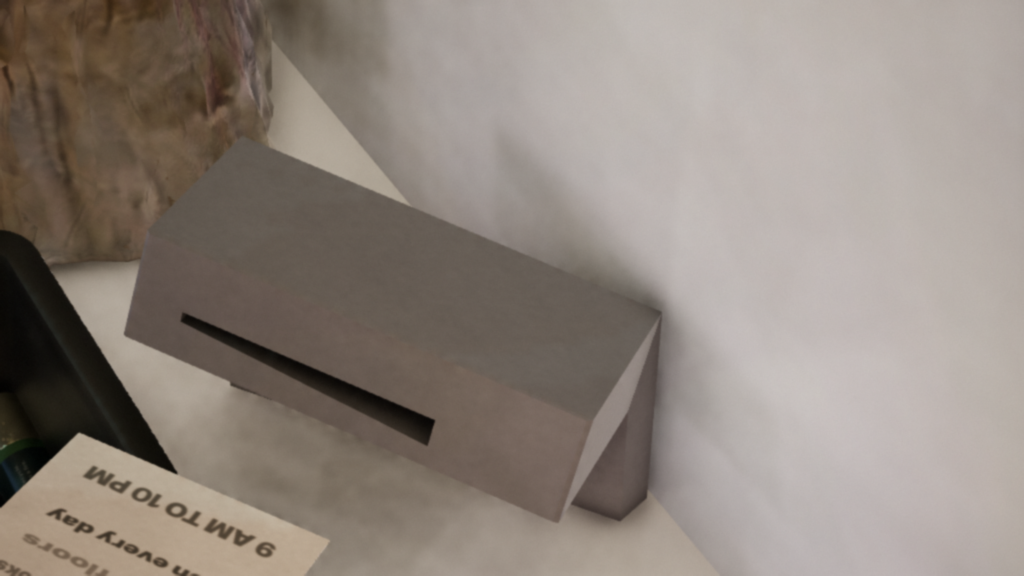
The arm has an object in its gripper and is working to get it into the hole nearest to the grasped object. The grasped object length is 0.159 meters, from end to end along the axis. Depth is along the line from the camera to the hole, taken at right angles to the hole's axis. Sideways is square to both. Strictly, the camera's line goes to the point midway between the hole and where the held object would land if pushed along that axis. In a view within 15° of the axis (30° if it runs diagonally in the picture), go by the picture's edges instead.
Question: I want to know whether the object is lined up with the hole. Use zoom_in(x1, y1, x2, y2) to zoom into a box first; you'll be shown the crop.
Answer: zoom_in(0, 16, 560, 576)
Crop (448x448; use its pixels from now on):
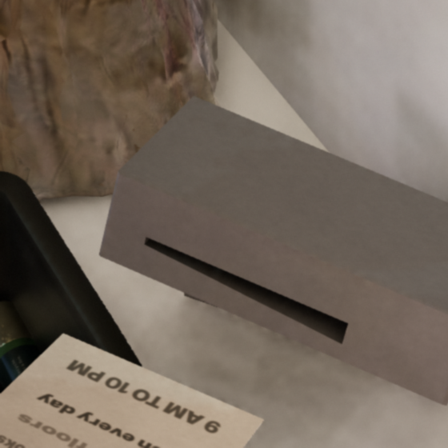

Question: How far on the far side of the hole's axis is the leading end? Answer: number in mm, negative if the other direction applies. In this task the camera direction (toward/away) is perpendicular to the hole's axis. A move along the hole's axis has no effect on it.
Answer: -5

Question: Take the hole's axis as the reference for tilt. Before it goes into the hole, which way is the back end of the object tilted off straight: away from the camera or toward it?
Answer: The back end is tilted 5° toward the camera.

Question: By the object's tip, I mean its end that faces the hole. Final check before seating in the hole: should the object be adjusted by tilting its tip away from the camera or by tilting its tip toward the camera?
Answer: It should be adjusted by tilting its tip 5° toward the camera.

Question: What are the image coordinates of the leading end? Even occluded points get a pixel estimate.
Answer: (162, 376)

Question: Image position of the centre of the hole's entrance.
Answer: (245, 283)

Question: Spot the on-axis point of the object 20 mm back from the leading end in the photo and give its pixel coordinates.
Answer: (128, 414)

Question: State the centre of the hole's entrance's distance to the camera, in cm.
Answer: 60.9 cm

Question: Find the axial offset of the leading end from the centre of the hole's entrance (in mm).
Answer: 55

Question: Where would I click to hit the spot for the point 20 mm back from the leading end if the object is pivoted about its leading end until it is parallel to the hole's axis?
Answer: (126, 420)

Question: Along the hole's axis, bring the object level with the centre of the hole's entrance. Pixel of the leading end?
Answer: (252, 268)
